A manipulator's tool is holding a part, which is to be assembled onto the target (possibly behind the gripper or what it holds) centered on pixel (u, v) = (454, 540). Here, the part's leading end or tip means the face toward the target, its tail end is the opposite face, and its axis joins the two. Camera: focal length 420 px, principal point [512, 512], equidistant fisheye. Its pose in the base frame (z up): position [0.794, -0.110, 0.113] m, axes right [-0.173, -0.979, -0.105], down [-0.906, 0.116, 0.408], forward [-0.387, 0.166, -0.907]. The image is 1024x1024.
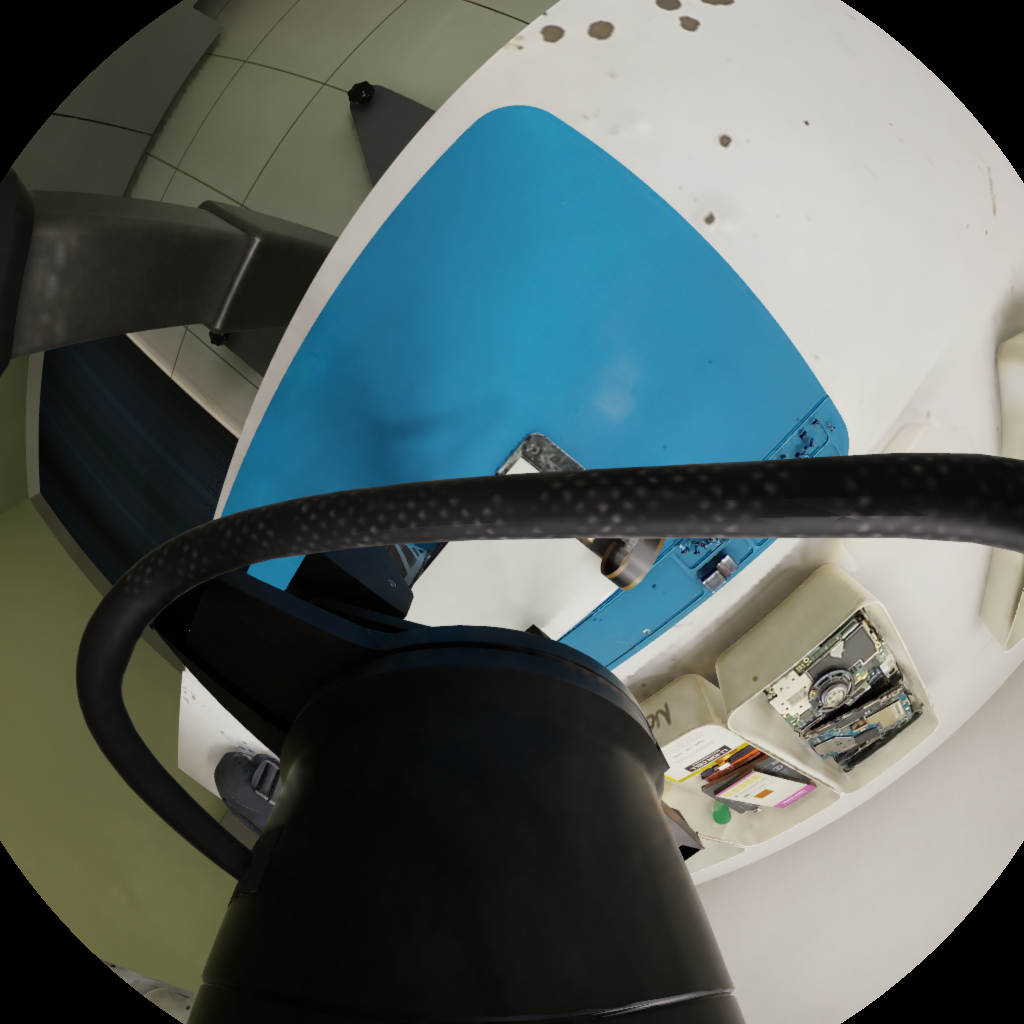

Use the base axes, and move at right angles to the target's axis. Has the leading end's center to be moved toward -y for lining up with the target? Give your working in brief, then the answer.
Move to the right ≈ -26.9 mm, along [-0.46, -0.89, 0.00]
Move away from the viewer ≈ -16.2 mm, along [-0.89, 0.46, 0.00]
y: -26.9 × -0.89 + -16.2 × 0.46 = 16.5 mm
Final answer: No
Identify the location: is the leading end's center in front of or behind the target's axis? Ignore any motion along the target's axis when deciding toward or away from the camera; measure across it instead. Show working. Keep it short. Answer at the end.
Leading end at [504, 591], target at [454, 540]
Gap along the axis ≈ 1.0 mm
Pushed straight on, it lands at [504, 590]
Its miss has a component of 31.9 px away from the viewer
Scale that way ≈ 1.96 px/mm
Offset = 31.9 / 1.96 = 16.3 mm
Final answer: Behind
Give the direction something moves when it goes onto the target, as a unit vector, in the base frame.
[0.00, 0.00, -1.00]
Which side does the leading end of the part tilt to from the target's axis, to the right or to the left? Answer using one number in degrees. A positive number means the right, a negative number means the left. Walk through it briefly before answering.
Leading end at [504, 591]
10 mm back along its center line: [501, 605]
If it were straight, that would be at [501, 605]
The difference has a component of 0.2 px to the right
At about 2.41 px/mm, that's 0.2 / 2.41 = 0.1 mm
Its tail end leans asin(0.1 / 10) = 1° that way, so its leading end points to the left
Final answer: -1
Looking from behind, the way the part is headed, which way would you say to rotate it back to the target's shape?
Clockwise.
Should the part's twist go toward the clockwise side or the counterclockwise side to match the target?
clockwise
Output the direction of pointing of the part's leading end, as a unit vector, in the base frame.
[0.00, 0.01, -1.00]
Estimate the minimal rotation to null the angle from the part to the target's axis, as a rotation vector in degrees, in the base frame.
[0, 0, 0]
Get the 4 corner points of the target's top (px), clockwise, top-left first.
[509, 87], [863, 452], [444, 768], [196, 589]
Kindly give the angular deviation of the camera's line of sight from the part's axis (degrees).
36°
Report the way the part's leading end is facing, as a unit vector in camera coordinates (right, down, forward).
[0.10, -0.41, 0.91]
